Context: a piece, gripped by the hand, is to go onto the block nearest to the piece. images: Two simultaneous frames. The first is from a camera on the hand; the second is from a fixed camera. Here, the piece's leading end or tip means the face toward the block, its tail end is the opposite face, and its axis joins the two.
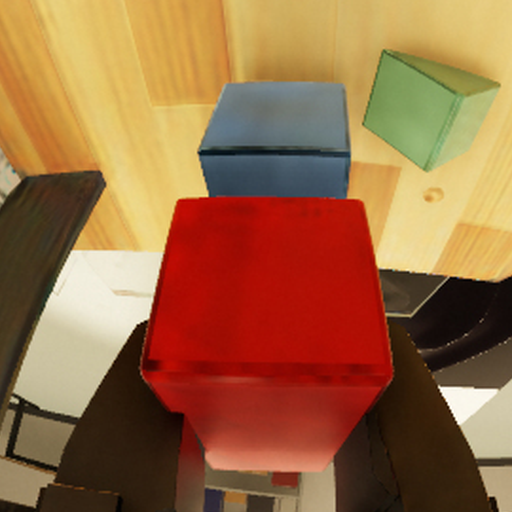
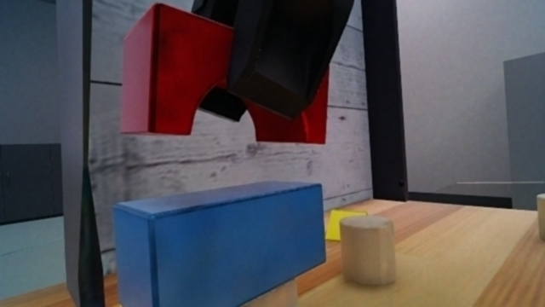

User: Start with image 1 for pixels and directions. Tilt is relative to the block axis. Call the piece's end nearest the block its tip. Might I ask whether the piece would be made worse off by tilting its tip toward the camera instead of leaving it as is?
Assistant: No
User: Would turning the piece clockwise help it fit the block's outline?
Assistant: No.
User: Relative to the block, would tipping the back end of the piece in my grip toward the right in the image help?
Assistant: No
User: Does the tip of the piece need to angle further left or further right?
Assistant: Further right
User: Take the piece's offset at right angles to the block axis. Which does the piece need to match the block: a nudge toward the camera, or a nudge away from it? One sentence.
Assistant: It needs a nudge away from the camera.
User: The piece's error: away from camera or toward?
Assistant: Toward the camera.
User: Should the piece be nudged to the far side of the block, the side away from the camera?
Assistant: Yes
